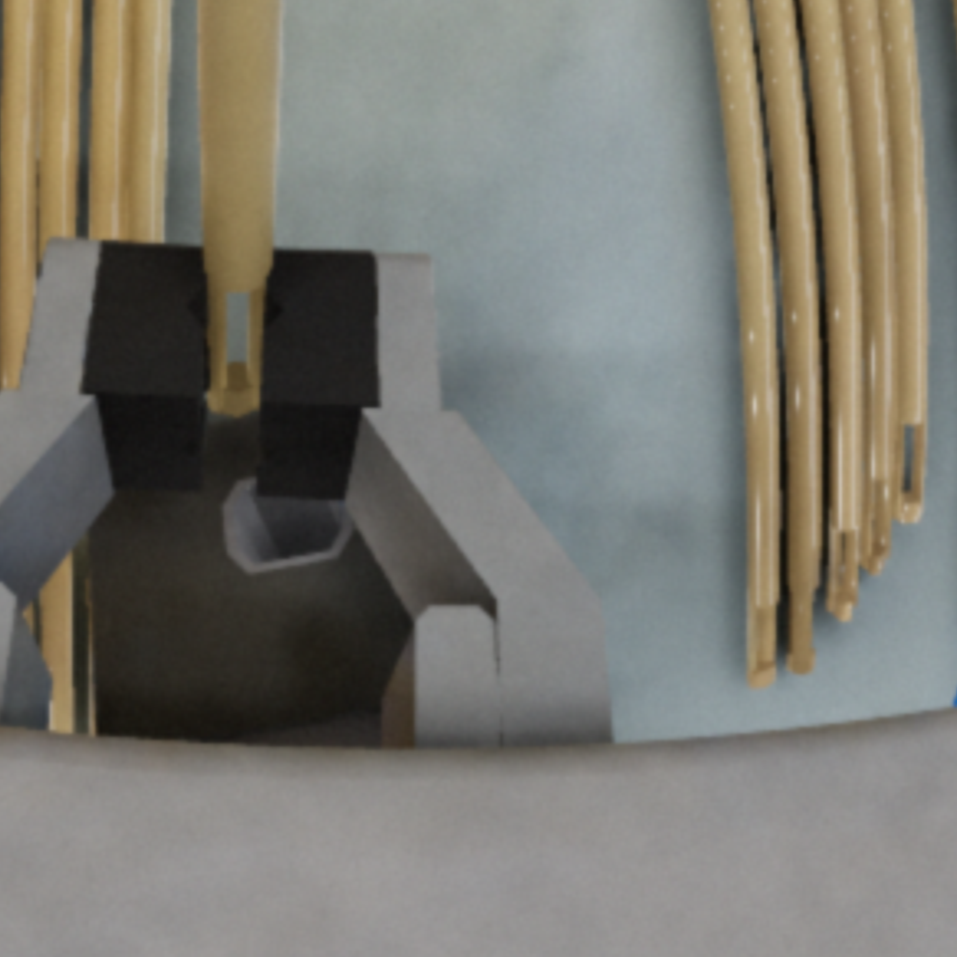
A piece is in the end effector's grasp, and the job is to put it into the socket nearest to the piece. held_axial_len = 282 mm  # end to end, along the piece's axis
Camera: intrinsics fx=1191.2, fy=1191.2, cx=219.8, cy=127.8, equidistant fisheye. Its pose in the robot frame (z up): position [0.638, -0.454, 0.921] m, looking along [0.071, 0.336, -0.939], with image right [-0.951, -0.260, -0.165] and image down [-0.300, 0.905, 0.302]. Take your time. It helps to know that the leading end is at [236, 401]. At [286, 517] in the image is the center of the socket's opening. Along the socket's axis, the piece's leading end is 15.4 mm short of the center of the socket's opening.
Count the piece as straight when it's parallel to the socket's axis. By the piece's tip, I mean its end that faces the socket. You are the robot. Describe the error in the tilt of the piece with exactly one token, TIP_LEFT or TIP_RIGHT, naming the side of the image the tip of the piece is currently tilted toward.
TIP_LEFT
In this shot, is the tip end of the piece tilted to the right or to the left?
It's tilted to the left.
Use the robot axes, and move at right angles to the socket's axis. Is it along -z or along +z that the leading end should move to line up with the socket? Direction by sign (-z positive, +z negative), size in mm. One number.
-5.3
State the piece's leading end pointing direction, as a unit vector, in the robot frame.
[-0.17, 0.88, -0.45]
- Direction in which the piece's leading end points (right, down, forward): [0.00, 0.71, 0.71]
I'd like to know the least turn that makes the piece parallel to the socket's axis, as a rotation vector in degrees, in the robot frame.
[-4, 5, 11]
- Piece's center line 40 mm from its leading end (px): [239, 115]
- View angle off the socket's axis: 27°
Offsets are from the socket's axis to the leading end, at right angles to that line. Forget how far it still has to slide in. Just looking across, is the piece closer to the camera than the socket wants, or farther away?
farther away
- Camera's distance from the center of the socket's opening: 13.1 cm
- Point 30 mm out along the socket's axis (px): [222, 374]
